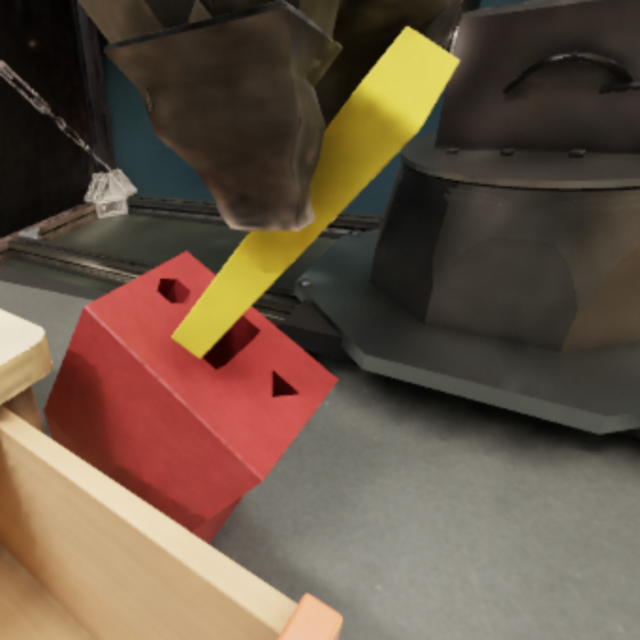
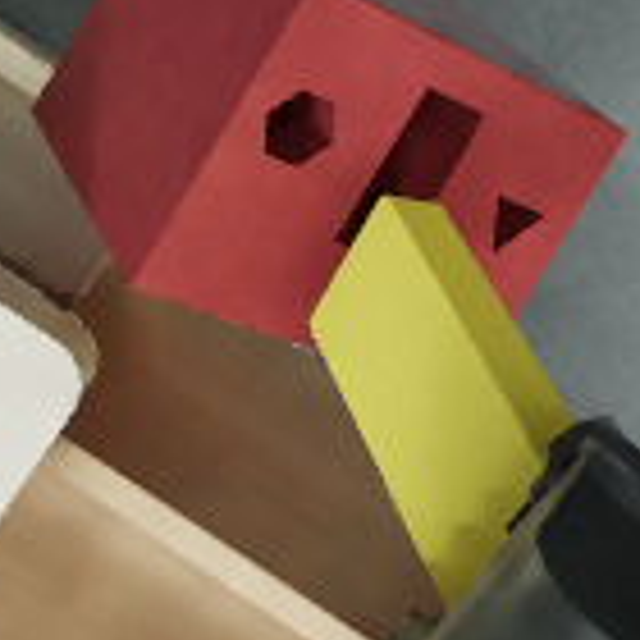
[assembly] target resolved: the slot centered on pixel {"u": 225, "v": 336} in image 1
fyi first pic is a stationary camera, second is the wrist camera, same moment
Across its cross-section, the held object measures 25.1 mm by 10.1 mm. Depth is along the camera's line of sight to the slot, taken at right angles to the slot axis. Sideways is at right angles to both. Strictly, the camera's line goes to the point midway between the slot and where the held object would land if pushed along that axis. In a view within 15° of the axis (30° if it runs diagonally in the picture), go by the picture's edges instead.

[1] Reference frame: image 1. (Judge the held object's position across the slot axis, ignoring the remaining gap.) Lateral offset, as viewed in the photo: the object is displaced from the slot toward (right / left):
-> Left
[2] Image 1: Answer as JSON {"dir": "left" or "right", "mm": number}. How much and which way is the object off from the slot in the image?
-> {"dir": "left", "mm": 7.4}
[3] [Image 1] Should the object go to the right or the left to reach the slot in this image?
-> The right
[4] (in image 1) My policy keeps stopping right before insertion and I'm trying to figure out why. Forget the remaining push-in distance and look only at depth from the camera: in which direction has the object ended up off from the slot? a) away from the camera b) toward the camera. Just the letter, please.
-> b
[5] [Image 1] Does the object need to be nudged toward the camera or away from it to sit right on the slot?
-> Away from it
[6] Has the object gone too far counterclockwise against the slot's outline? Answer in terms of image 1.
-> Yes
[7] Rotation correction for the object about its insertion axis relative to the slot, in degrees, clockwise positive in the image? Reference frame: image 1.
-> +11.0
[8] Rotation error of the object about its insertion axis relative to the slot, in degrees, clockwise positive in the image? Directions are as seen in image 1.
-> -11.0
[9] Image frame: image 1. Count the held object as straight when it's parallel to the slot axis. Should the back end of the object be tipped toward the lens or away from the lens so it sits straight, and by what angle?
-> Away from the lens, 12.8°
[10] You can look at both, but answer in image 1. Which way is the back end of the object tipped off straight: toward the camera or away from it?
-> The back end is tipped toward the camera.
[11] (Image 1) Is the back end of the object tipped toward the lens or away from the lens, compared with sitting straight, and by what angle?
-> Toward the lens, 12.8°
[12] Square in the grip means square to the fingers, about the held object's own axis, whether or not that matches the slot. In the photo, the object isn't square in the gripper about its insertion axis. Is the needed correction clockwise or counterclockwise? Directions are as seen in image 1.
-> Clockwise
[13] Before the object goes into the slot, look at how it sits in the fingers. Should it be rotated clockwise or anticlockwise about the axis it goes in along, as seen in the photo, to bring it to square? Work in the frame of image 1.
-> It should be rotated clockwise.
